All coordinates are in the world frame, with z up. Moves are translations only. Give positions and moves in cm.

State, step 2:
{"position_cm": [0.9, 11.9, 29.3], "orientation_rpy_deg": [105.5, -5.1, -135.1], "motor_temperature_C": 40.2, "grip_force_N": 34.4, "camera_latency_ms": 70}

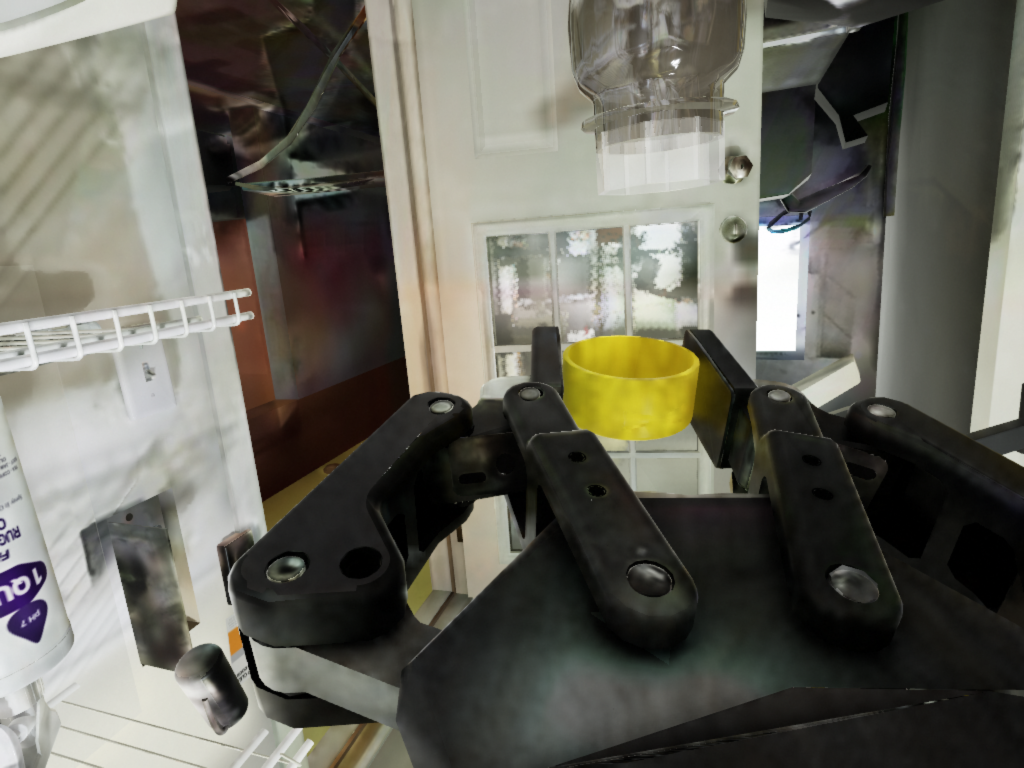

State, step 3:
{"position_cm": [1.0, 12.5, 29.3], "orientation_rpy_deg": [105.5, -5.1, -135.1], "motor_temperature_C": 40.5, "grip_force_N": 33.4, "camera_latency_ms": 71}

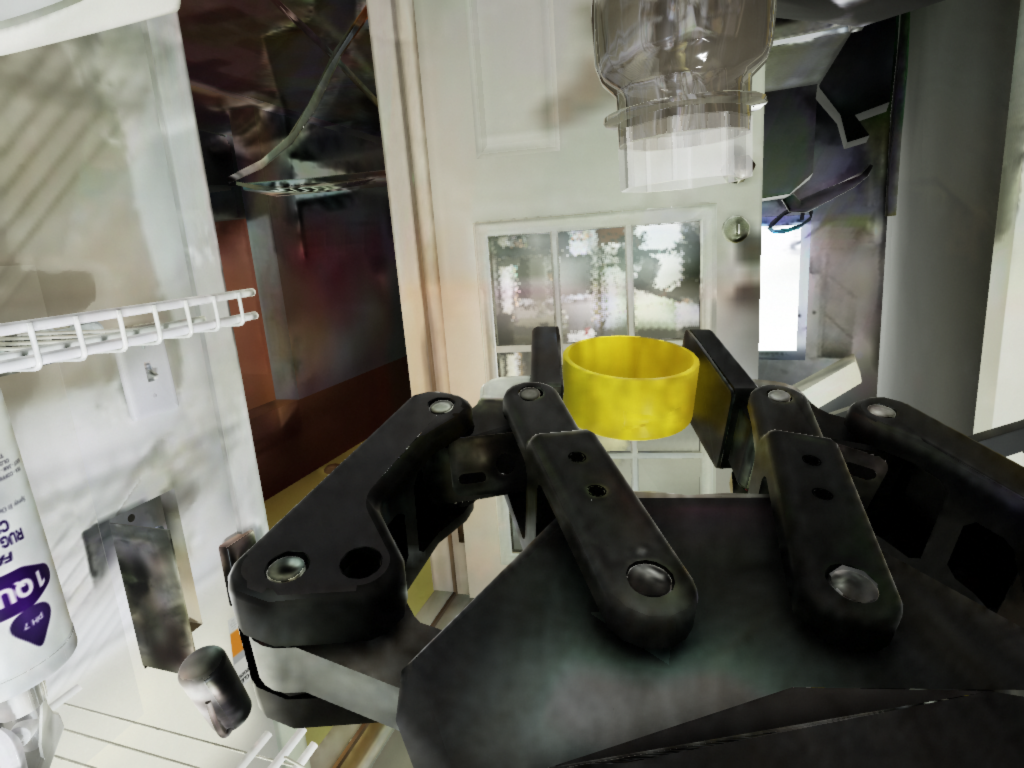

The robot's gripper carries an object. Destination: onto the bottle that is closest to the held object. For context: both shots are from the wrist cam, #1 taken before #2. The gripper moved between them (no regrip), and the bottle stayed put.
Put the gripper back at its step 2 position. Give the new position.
[0.9, 11.9, 29.3]
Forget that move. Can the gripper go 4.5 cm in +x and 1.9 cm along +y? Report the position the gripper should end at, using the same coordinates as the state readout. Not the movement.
[5.5, 14.4, 29.3]
